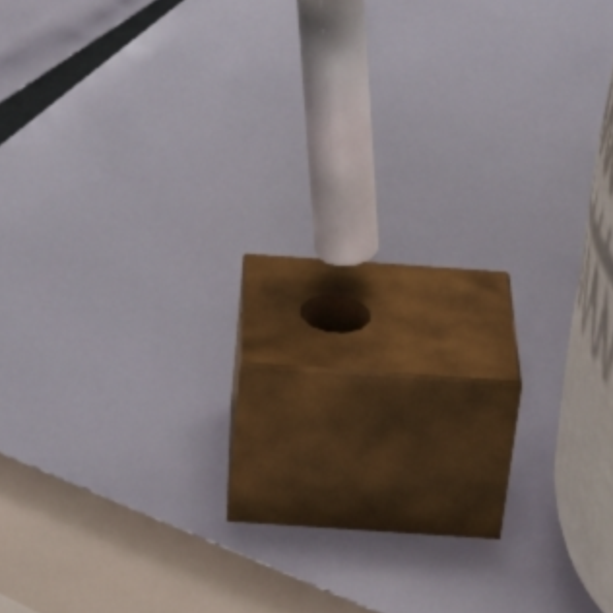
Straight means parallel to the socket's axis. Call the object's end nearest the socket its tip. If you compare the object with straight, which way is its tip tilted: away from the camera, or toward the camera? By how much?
Toward the camera, 2.3 degrees
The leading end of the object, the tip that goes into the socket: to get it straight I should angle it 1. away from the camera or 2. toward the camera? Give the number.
1
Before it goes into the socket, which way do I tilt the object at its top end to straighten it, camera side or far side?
Camera side
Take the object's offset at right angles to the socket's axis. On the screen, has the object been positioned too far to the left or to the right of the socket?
It has been positioned too far to the right.
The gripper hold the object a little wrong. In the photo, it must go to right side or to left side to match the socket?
Left side
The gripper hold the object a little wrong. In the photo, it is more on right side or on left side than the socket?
Right side
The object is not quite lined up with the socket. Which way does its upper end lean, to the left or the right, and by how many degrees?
To the left, 8.6°
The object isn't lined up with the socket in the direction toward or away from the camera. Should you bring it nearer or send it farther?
Nearer
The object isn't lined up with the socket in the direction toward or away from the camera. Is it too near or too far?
Too far
